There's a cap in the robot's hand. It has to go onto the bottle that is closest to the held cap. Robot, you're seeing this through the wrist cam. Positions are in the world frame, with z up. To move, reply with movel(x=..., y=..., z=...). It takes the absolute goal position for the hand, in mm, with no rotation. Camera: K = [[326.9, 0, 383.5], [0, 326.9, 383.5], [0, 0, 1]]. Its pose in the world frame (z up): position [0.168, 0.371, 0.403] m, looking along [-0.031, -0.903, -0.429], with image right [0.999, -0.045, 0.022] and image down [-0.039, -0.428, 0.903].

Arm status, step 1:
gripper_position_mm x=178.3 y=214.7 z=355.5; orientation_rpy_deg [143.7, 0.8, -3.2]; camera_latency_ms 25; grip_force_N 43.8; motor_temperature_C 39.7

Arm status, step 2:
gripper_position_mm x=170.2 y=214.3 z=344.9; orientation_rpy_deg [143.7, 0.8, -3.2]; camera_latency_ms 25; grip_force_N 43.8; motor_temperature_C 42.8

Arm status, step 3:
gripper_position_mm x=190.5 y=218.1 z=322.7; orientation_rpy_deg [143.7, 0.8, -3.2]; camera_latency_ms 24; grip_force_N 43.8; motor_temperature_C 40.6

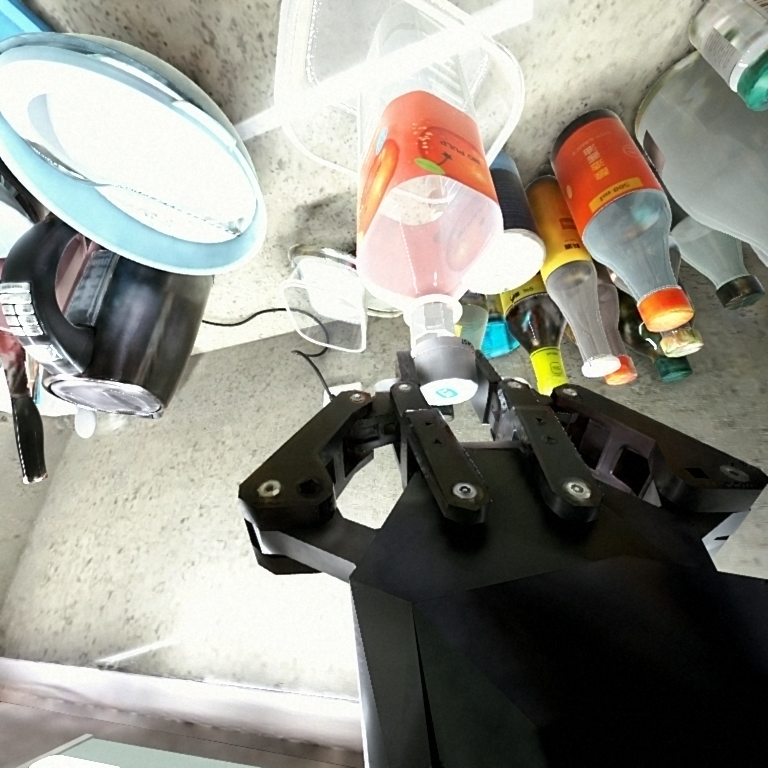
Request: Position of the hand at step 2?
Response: x=170.2 y=214.3 z=344.9

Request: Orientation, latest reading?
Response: [143.7, 0.8, -3.2]

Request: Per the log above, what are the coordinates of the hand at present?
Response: x=190.5 y=218.1 z=322.7
